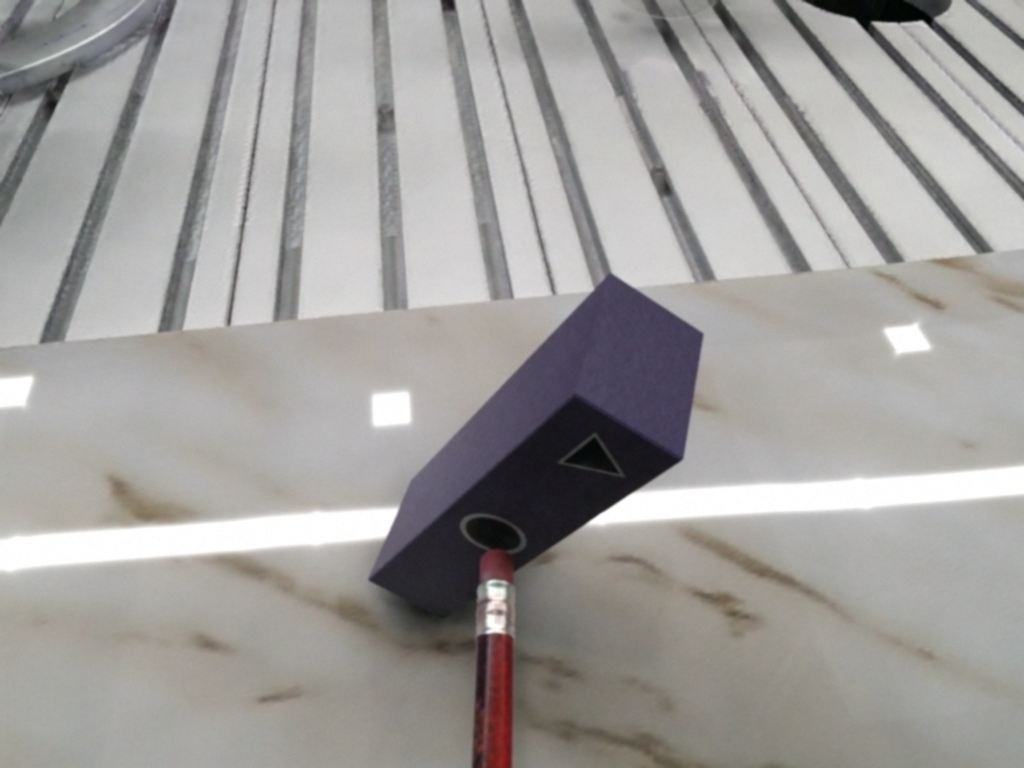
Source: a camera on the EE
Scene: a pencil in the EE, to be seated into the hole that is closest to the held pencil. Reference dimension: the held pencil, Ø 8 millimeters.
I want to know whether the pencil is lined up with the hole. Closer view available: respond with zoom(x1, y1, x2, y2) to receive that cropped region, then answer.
zoom(340, 490, 590, 740)
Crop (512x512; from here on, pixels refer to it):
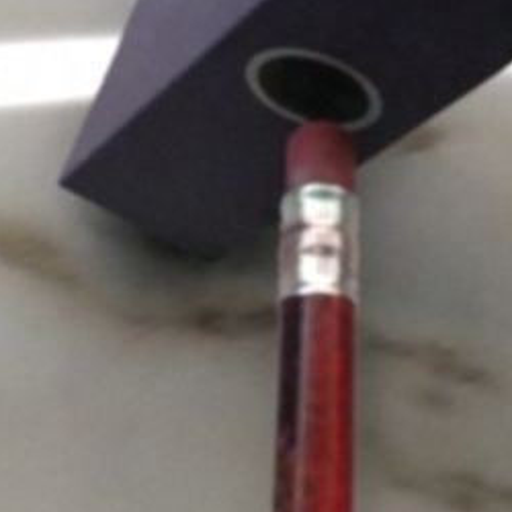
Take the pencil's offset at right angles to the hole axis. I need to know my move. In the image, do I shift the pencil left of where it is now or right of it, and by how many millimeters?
Left of it, 2.4 mm
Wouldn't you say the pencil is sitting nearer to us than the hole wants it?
No
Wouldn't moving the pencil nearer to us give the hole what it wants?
Yes
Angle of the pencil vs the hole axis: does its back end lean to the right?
yes
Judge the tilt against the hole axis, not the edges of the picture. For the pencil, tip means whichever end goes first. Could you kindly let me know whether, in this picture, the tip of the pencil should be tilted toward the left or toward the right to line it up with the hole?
The tip should be tilted toward the right.
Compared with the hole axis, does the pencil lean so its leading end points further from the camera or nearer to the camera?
further
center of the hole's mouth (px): (313, 90)
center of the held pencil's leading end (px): (322, 135)
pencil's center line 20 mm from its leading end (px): (317, 315)
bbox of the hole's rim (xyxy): [256, 55, 370, 124]
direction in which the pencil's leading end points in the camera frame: [0.01, -0.74, 0.67]
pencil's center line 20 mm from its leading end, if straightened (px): (266, 308)
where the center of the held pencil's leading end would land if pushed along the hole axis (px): (331, 105)
